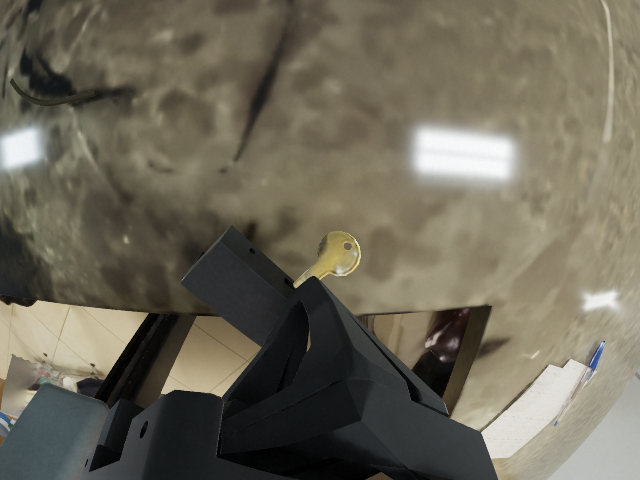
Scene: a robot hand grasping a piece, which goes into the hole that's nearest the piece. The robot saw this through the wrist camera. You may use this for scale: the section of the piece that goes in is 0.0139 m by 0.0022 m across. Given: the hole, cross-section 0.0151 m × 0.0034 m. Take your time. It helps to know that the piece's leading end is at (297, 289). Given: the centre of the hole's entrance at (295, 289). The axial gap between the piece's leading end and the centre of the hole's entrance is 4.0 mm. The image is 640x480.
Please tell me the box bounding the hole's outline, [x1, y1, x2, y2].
[283, 277, 307, 301]
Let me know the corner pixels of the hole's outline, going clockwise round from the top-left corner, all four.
(285, 277), (307, 296), (306, 301), (283, 281)
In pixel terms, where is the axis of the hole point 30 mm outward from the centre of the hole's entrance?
(344, 255)
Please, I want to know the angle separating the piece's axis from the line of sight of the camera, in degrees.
65
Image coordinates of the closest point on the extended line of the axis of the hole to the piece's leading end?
(301, 285)
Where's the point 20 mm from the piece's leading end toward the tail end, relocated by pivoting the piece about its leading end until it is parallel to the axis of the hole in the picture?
(330, 267)
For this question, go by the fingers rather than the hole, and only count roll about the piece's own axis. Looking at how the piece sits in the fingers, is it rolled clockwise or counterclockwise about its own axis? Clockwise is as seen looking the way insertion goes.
Clockwise
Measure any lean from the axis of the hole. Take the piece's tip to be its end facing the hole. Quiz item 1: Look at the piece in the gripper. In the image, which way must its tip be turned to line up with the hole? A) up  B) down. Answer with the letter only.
A
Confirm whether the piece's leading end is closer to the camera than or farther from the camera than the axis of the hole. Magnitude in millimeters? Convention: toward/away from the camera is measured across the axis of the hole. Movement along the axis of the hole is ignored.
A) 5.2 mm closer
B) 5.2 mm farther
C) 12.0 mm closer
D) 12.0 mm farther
A
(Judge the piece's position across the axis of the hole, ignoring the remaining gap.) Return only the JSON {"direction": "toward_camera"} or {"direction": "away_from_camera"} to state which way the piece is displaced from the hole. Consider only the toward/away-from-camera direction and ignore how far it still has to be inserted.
{"direction": "toward_camera"}
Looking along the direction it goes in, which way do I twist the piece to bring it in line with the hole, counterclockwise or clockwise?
Twist it 19° counterclockwise.
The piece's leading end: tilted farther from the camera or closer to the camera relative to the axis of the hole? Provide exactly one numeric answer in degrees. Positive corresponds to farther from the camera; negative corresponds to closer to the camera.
-9
